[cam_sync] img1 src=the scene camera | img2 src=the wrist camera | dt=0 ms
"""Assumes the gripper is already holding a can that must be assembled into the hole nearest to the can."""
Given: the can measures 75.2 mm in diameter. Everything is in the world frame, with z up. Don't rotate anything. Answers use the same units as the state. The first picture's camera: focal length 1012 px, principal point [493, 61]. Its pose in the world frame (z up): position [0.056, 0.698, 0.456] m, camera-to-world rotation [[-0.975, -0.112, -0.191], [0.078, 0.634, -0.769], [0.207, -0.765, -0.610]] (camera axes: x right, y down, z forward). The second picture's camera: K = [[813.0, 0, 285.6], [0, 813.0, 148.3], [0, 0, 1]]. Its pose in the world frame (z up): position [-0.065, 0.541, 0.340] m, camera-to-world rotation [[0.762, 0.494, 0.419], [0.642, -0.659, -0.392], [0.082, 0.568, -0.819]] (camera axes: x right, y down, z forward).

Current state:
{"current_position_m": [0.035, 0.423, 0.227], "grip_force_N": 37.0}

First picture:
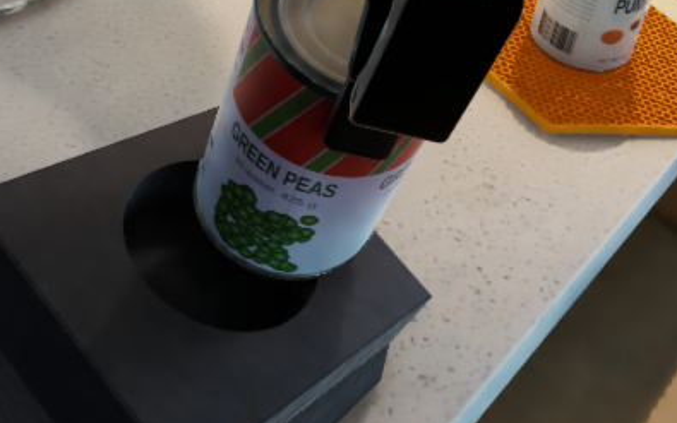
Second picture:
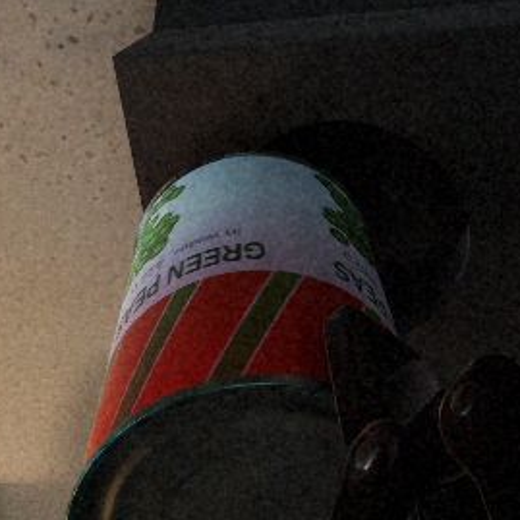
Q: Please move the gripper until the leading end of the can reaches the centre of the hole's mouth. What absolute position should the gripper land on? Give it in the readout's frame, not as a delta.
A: [0.057, 0.444, 0.222]
